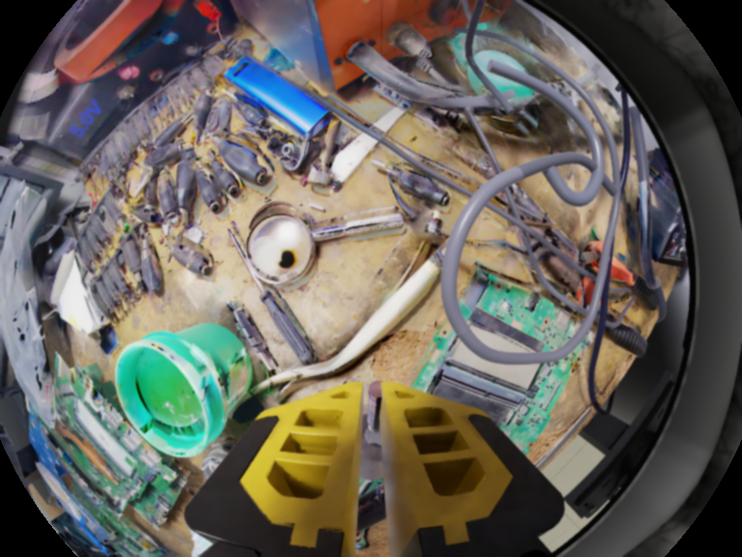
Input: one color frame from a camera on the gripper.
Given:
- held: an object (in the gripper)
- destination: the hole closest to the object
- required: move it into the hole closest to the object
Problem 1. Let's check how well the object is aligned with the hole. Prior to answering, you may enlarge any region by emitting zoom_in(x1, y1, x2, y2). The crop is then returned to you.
zoom_in(320, 350, 420, 450)
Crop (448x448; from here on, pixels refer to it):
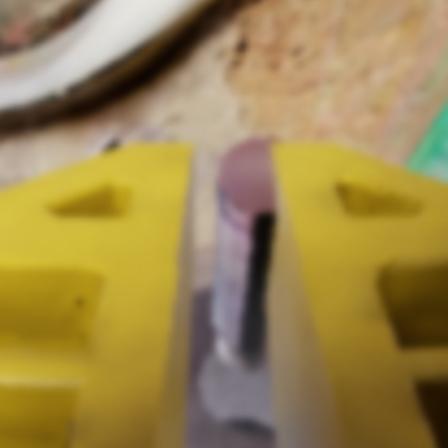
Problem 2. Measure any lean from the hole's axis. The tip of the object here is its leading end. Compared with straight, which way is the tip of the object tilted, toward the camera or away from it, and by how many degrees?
Away from the camera, 5°
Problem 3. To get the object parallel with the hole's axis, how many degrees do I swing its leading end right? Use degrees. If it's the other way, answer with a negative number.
-3
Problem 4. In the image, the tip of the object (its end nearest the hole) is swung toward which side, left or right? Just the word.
right
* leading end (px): [247, 365]
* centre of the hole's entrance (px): [260, 383]
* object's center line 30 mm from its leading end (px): [260, 218]
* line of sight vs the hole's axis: 26°
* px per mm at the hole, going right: 10.1
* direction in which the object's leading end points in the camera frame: [-0.02, 0.81, 0.59]
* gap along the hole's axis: 4.0 mm
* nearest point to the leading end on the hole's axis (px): [264, 366]
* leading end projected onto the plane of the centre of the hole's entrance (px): [243, 383]
